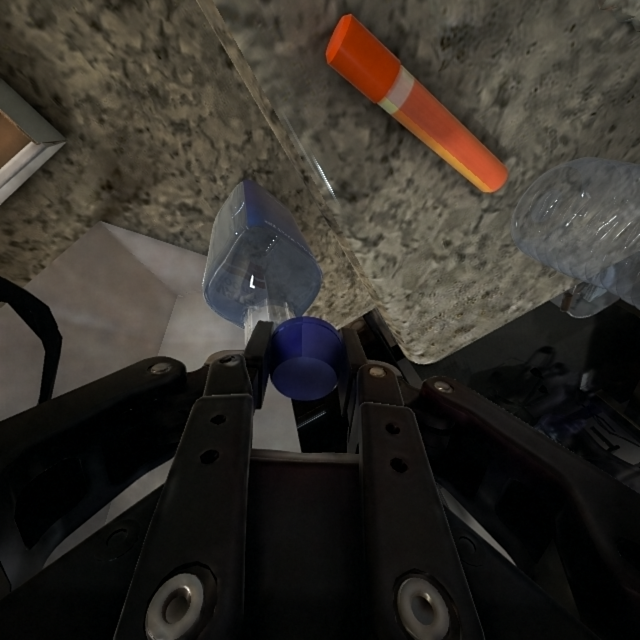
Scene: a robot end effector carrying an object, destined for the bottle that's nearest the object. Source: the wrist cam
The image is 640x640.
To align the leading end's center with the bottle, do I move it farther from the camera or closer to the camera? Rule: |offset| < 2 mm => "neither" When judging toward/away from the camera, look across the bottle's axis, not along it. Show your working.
Leading end at (306, 343), bottle at (273, 341)
Gap along the axis ≈ 9.0 mm
Pushed straight on, it lands at (302, 330)
Its miss has a component of 4.1 px closer to the camera
Scale that way ≈ 1.57 px/mm
Offset = 4.1 / 1.57 = 2.6 mm
So: farther
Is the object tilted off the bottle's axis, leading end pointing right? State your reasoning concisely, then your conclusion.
Leading end at (306, 343)
20 mm back along its center line: (304, 377)
If it were straight, that would be at (315, 377)
The difference has a component of 10.7 px left
At about 2.55 px/mm, that's 10.7 / 2.55 = 4.2 mm
Its rear end leans asin(4.2 / 20) = 12° that way, so its leading end points right
So: yes
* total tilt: 12°
